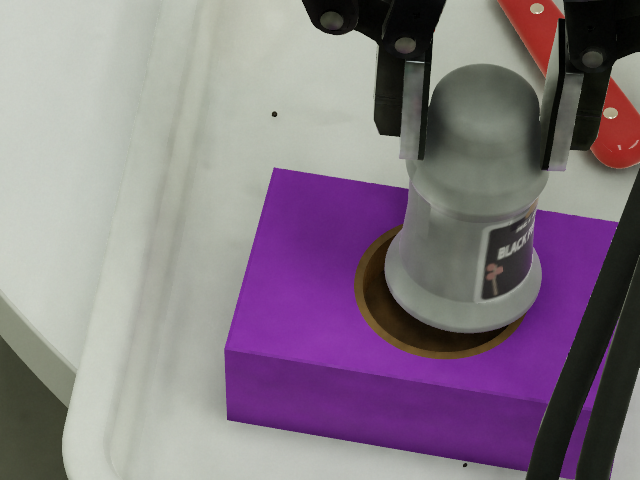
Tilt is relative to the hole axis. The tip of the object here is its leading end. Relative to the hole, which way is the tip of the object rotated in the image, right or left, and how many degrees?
Left, 2 degrees
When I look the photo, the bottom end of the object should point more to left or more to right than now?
right
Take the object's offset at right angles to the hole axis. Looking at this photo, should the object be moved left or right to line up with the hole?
It should be moved left.
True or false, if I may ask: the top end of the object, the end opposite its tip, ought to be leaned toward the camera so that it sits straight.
True
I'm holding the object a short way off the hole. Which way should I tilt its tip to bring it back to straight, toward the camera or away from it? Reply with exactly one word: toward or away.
away
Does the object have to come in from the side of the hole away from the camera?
Yes
